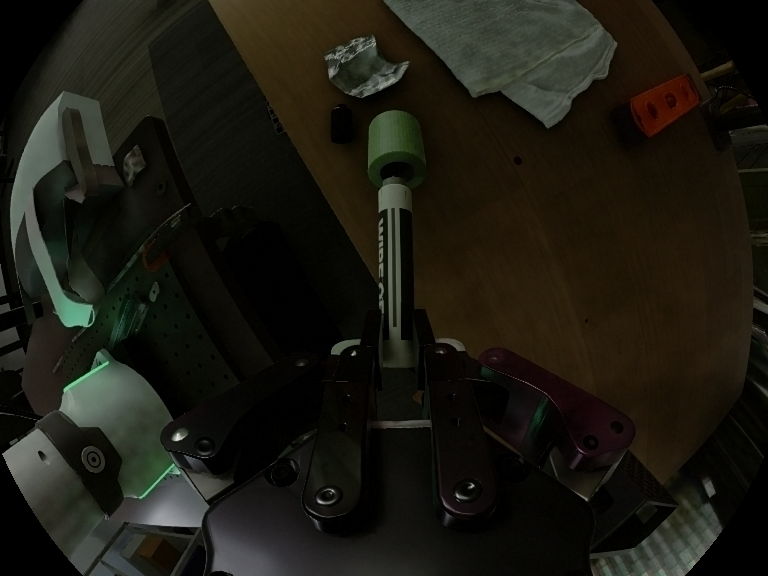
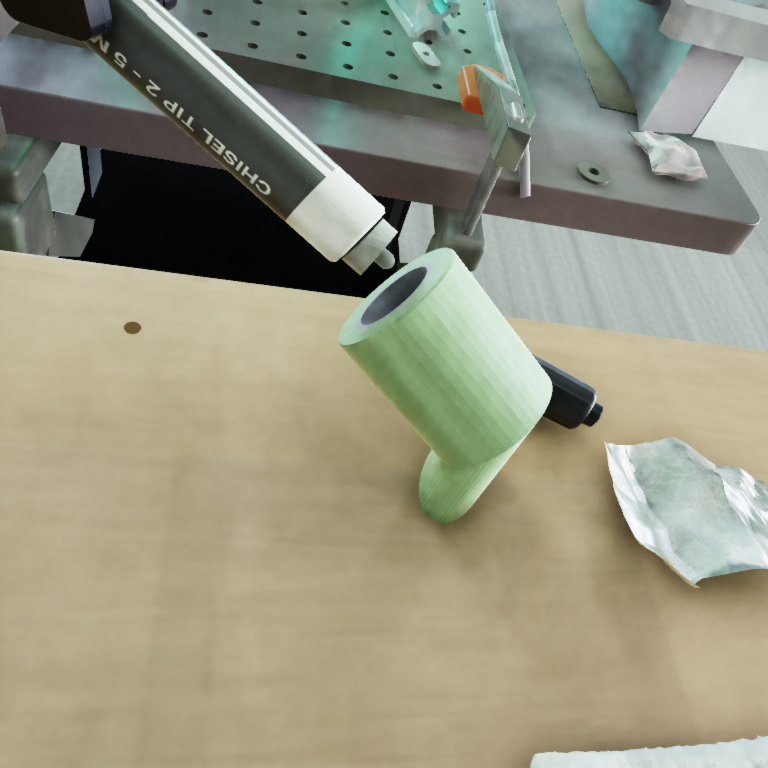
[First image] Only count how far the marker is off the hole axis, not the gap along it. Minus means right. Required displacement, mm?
-2 mm

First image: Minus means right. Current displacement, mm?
2 mm

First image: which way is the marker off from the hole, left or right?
left

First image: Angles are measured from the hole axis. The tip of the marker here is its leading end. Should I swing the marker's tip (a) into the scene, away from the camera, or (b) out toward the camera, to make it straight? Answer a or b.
a

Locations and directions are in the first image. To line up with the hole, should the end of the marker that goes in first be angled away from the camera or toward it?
away

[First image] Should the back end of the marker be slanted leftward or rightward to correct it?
It should be slanted rightward.

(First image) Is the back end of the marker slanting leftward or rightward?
It slants leftward.

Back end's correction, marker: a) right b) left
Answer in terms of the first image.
a

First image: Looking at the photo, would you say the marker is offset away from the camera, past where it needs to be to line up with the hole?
No
